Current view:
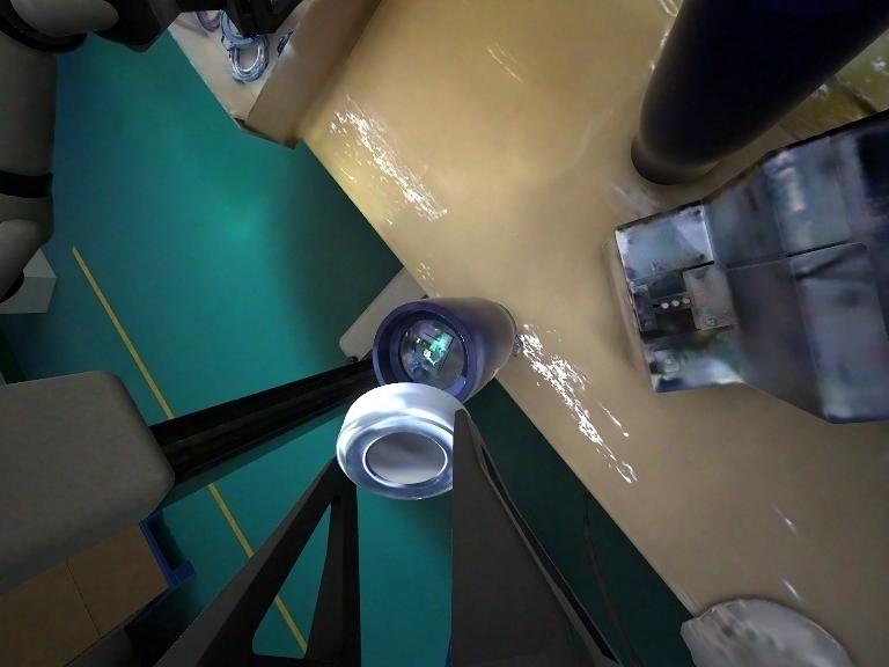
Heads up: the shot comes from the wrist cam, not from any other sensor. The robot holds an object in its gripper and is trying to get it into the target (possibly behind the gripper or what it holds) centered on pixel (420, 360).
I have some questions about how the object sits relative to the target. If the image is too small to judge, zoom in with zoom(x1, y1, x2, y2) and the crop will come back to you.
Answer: zoom(250, 290, 580, 620)
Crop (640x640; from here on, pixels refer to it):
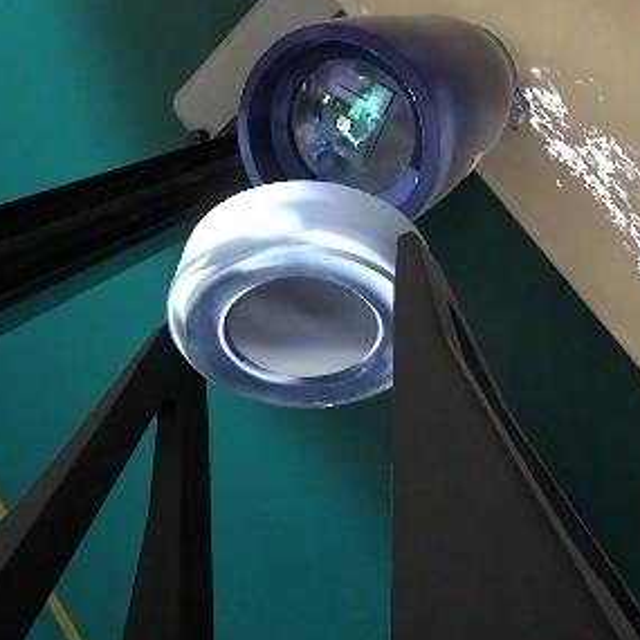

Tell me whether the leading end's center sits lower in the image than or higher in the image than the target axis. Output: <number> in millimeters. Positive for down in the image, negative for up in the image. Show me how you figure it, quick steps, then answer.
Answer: Leading end at [309, 278], target at [330, 136]
Gap along the axis ≈ 43.3 mm
Pushed straight in, it lands at [376, 219]
Its miss has a component of 77.0 px down in the image
Scale that way ≈ 3.09 px/mm
Offset = 77.0 / 3.09 = 24.9 mm
Answer: 24.9

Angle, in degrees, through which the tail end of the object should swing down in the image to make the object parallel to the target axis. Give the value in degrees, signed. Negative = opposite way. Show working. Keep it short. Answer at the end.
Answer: Leading end at [309, 278]
10 mm back along its center line: [305, 313]
If it were straight, that would be at [287, 297]
The difference has a component of 15.8 px down in the image
At about 4.19 px/mm, that's 15.8 / 4.19 = 3.8 mm
Its tail end leans asin(3.8 / 10) = 22° that way, so its leading end points up in the image
Answer: -22

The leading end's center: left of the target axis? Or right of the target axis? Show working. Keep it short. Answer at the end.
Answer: Leading end at [309, 278], target at [330, 136]
Gap along the axis ≈ 43.3 mm
Pushed straight in, it lands at [376, 219]
Its miss has a component of 46.6 px right
Scale that way ≈ 2.91 px/mm
Offset = 46.6 / 2.91 = 16.0 mm
Answer: Right

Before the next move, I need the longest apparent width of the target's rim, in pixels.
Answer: 195

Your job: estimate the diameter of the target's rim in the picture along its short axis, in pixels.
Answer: 171

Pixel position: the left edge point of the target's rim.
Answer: [247, 129]

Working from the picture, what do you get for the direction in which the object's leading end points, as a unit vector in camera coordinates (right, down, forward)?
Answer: [-0.02, -0.49, 0.87]

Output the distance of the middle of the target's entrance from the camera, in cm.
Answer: 18.0 cm

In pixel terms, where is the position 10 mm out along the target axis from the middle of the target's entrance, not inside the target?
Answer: [315, 143]

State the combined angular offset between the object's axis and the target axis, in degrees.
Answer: 32
